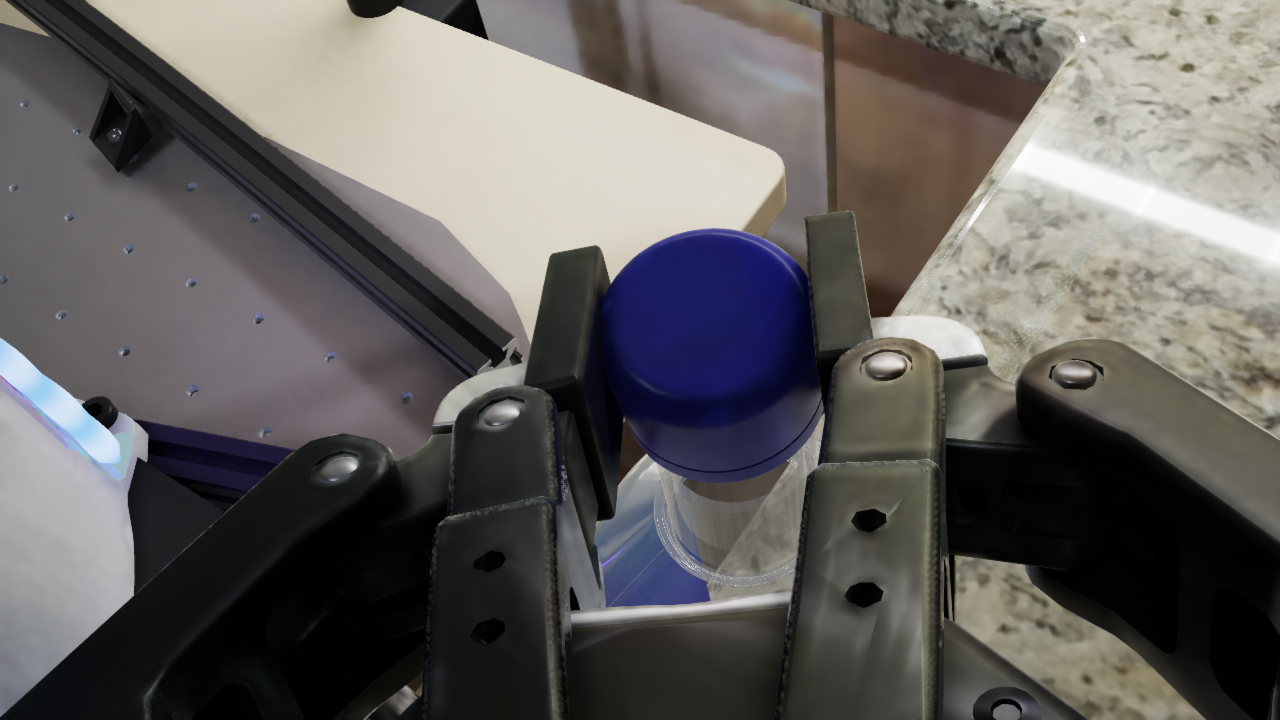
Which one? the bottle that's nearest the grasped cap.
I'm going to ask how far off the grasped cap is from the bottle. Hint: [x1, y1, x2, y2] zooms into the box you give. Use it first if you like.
[560, 230, 950, 620]
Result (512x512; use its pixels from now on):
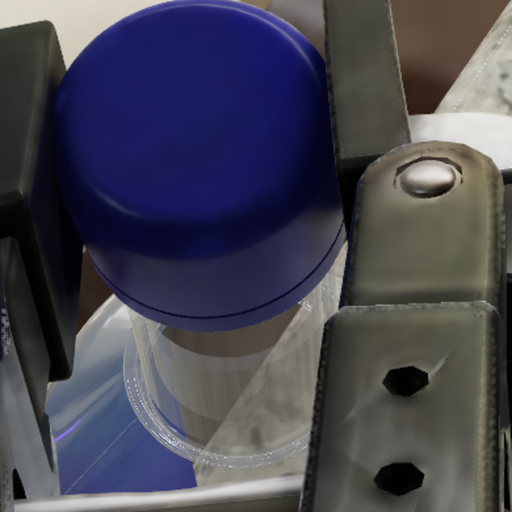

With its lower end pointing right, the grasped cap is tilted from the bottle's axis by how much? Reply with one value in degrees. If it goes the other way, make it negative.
3

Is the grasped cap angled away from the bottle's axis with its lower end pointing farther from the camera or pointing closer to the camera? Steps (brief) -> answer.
Lower end at [215, 209]
20 mm back along its center line: [190, 119]
If it were straight, that would be at [197, 102]
The difference has a component of 15.0 px closer to the camera
At about 7.91 px/mm, that's 15.0 / 7.91 = 1.9 mm
Its rear end leans asin(1.9 / 20) = 5° that way, so its lower end points farther from the camera
Answer: Farther

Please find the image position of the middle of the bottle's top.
[228, 276]

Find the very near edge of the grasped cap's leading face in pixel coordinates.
[235, 331]

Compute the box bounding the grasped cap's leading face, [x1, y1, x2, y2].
[84, 93, 350, 333]

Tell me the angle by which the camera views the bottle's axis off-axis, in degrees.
31

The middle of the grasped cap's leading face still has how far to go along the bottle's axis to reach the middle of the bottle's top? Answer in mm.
14.4 mm

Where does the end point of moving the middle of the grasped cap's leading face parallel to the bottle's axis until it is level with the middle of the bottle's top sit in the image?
[225, 274]
